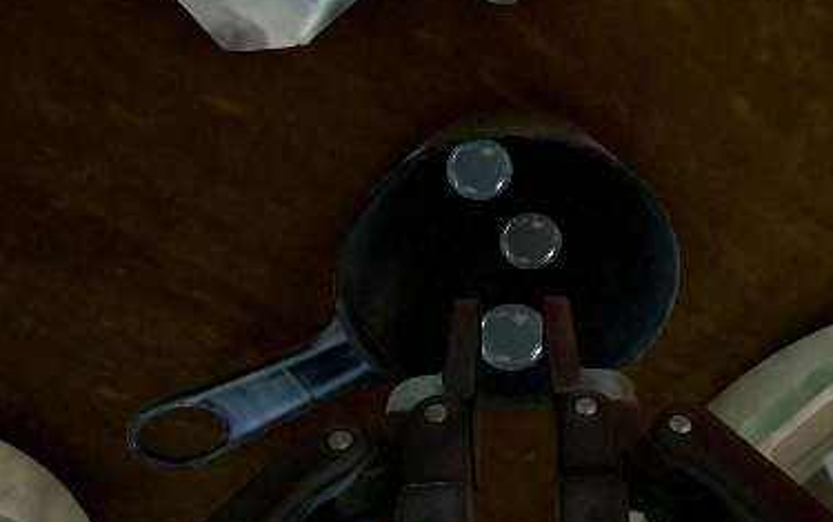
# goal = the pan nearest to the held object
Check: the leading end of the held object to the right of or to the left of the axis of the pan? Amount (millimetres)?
Right, 0.9 mm

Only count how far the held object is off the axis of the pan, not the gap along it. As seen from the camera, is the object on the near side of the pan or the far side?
far

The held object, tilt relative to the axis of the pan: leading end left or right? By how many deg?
0°

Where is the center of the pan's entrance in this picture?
(508, 284)

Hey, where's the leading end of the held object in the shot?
(512, 329)

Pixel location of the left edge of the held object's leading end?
(477, 329)

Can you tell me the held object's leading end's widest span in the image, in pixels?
69 px

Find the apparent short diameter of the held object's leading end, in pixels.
56 px

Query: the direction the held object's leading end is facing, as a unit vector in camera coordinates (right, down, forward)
[-0.07, -0.46, 0.88]

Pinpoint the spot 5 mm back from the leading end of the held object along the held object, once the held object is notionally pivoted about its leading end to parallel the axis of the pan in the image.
(512, 341)

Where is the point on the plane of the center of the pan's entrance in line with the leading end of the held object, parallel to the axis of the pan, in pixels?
(512, 315)
